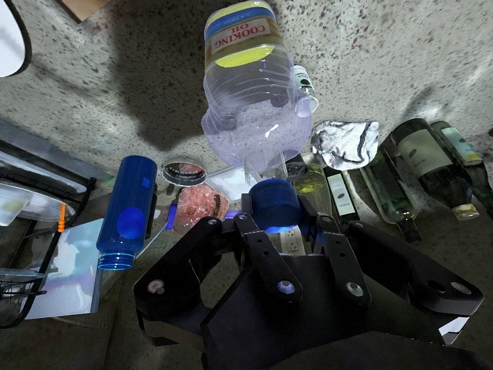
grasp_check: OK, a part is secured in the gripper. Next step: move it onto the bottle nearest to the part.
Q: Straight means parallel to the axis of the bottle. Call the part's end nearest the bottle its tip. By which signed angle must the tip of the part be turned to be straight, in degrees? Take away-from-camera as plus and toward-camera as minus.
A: -12°

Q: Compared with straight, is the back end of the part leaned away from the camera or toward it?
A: Toward the camera

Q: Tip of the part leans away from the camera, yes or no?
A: Yes

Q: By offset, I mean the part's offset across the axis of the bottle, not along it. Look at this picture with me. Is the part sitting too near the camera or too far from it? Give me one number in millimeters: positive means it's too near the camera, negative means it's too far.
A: -12.7 mm

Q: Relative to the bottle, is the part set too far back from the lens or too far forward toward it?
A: Too far back from the lens, 12.7 mm.

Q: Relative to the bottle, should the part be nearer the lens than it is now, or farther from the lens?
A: Nearer

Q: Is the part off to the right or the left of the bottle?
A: It's off to the right.
